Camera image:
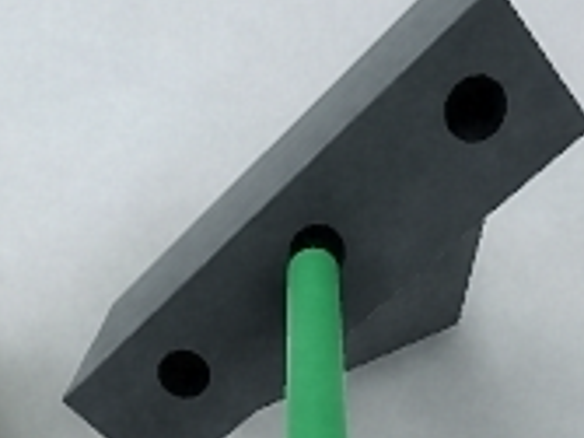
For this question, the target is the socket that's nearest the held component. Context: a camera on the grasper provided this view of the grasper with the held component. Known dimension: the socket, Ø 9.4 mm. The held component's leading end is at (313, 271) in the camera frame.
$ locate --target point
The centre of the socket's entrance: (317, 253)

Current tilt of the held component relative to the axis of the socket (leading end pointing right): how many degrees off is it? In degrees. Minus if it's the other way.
1

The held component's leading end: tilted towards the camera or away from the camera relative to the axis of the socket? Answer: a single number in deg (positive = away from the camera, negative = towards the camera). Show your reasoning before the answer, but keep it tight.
Leading end at (313, 271)
30 mm back along its center line: (315, 384)
If it were straight, that would be at (315, 343)
The difference has a component of 43.0 px away from the camera
At about 7.05 px/mm, that's 43.0 / 7.05 = 6.1 mm
Its back end leans asin(6.1 / 30) = 12° that way, so its leading end points towards the camera
=> -12

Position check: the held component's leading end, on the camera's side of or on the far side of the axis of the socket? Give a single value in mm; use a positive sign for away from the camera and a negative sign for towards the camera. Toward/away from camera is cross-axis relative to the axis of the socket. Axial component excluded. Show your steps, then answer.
Leading end at (313, 271), socket at (317, 253)
Gap along the axis ≈ 6.5 mm
Pushed straight in, it lands at (312, 258)
Its miss has a component of 5.2 px away from the camera
Scale that way ≈ 6.04 px/mm
Offset = 5.2 / 6.04 = 0.9 mm
=> 0.9

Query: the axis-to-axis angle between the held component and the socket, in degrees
12
